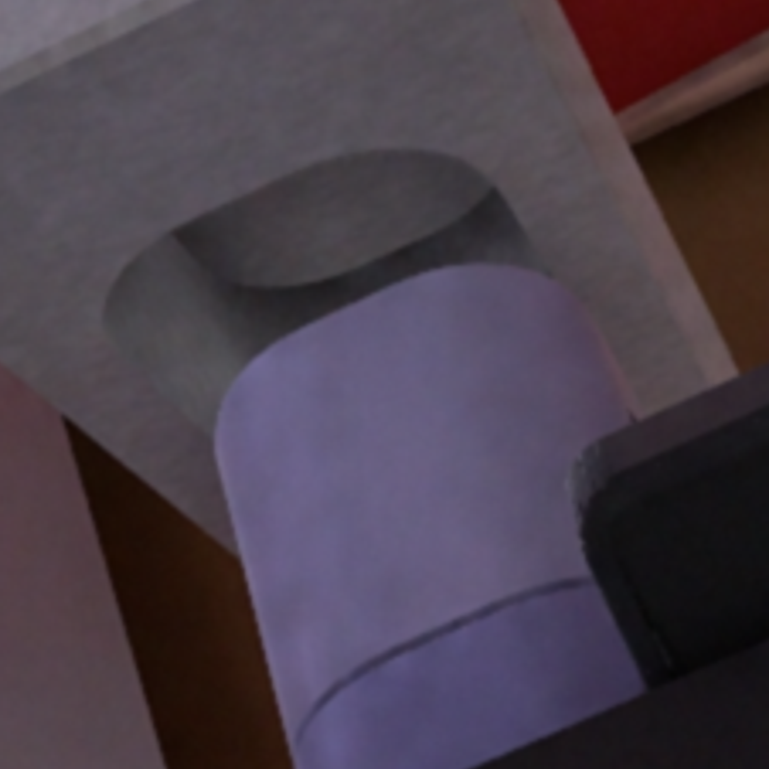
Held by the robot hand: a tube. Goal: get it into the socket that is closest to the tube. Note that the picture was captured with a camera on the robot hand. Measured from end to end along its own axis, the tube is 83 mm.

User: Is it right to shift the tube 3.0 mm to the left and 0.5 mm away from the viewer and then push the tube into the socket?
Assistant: Not yet. Swing the tube's back end 10 deg away from the viewer, pivoting on its leading end. Then make that move, and guide it straight in.
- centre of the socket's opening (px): (371, 349)
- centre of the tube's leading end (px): (472, 482)
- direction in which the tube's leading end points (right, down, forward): [-0.27, -0.78, 0.56]
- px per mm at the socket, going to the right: 17.3
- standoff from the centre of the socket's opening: 10.5 mm
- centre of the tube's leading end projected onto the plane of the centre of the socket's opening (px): (418, 328)
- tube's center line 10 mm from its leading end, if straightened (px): (526, 639)
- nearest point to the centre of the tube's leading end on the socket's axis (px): (423, 504)
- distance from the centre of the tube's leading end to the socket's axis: 3.0 mm
